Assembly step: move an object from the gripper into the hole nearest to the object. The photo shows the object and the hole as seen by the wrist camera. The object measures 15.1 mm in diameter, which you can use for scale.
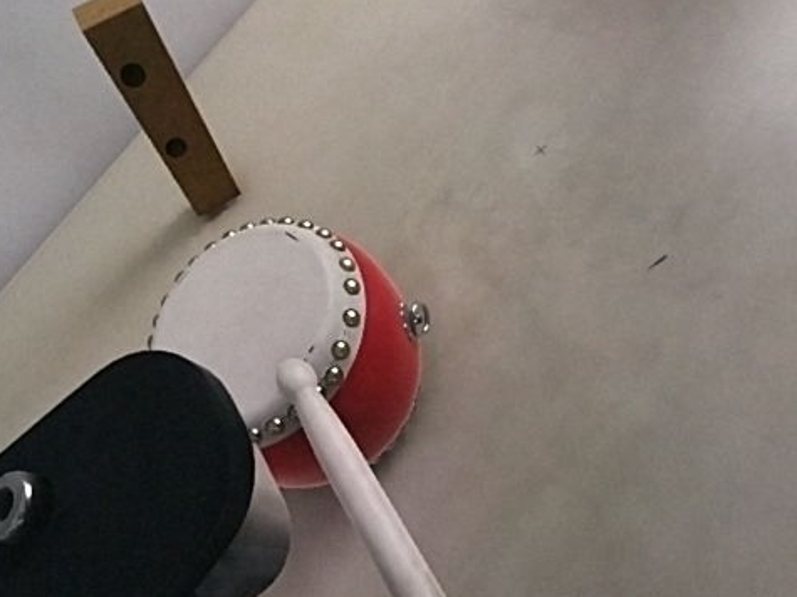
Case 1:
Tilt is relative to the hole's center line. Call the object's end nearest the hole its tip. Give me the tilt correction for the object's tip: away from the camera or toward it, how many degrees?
Away from the camera, 5°
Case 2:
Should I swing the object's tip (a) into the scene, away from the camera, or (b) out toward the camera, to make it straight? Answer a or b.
a
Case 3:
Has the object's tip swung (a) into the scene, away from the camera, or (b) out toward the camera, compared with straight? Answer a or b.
b
